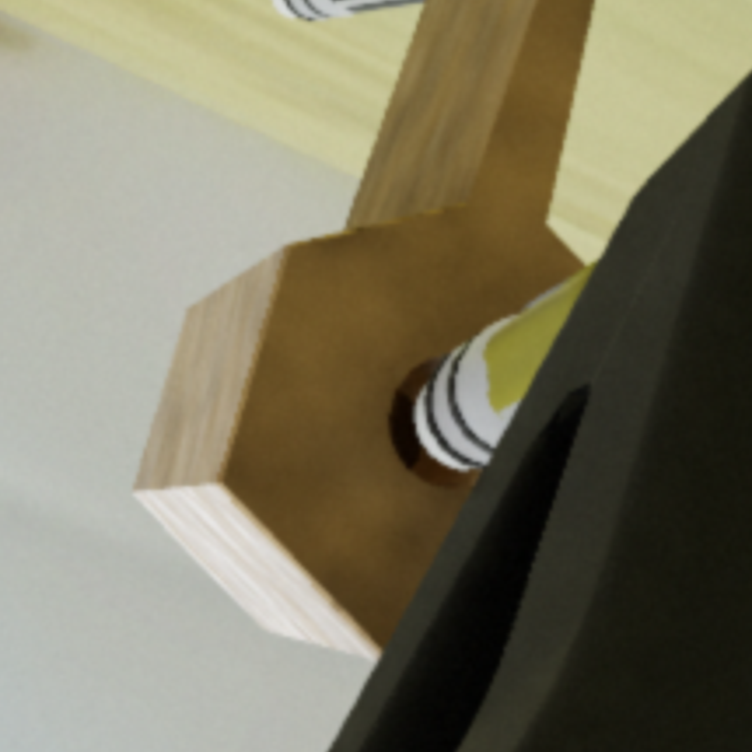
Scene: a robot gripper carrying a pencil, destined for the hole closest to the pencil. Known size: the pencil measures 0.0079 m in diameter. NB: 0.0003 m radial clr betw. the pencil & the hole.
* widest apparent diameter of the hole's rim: 137 px
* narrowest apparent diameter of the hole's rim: 130 px
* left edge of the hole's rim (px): (388, 420)
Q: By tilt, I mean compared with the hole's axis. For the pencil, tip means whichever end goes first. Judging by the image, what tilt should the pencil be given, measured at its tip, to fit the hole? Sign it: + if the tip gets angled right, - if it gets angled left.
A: 3°
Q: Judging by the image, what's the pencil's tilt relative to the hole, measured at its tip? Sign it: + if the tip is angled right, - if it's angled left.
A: -3°
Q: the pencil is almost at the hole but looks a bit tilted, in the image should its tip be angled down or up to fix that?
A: its tip should be angled up.
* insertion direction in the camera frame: [-0.28, 0.16, 0.95]
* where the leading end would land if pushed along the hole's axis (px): (455, 420)
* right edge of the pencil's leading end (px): (512, 419)
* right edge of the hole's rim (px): (521, 422)
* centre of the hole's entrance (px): (455, 421)
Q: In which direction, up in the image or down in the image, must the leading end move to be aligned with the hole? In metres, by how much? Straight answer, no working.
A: 0.000 m
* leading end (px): (462, 418)
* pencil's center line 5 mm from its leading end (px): (485, 406)
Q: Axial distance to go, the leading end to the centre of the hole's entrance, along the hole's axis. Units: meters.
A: Unclear when looking along the axis: about 0.000 to 0.014 m. A side view would help.
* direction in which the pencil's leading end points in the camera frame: [-0.33, 0.27, 0.90]
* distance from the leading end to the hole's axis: 0.000 m
